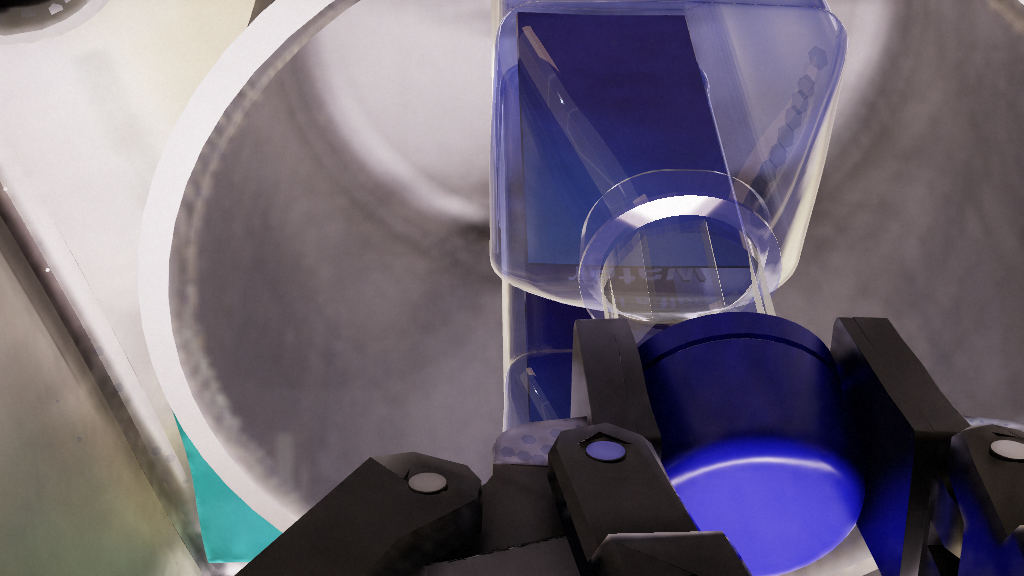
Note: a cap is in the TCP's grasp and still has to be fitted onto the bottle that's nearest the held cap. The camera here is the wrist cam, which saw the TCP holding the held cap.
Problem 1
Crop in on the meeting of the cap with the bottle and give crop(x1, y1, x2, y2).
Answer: crop(550, 180, 920, 550)
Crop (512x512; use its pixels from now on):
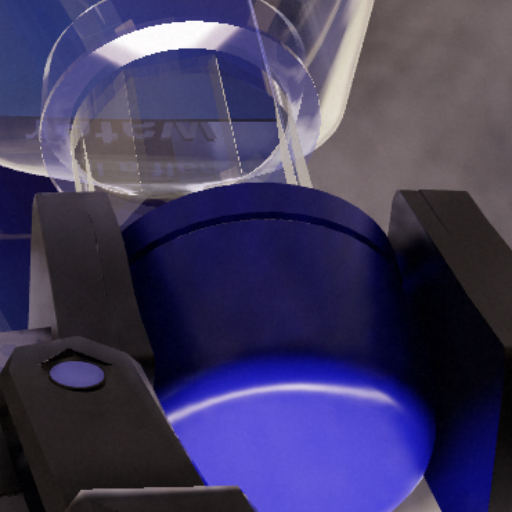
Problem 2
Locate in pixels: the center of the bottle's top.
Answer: (204, 263)
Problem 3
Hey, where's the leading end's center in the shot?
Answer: (241, 293)
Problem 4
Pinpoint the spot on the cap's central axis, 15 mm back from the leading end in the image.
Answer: (262, 409)
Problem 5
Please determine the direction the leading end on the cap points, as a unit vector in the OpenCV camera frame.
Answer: [-0.01, -0.68, 0.73]
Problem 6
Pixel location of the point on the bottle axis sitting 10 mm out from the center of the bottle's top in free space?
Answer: (218, 333)
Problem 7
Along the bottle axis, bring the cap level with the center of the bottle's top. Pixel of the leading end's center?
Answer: (233, 258)
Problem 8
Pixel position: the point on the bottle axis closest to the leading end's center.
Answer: (211, 299)
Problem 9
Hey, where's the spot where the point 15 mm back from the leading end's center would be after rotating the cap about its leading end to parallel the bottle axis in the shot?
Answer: (265, 405)
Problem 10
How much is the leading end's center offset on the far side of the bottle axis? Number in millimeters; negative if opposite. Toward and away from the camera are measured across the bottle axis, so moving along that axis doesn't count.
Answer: 0.0
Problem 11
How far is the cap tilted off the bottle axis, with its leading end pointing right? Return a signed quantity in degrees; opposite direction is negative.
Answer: 1.2
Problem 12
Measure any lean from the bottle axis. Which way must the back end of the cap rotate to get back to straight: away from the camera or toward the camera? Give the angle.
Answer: Toward the camera, 2.1°
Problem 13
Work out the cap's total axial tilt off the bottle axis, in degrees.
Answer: 2.4
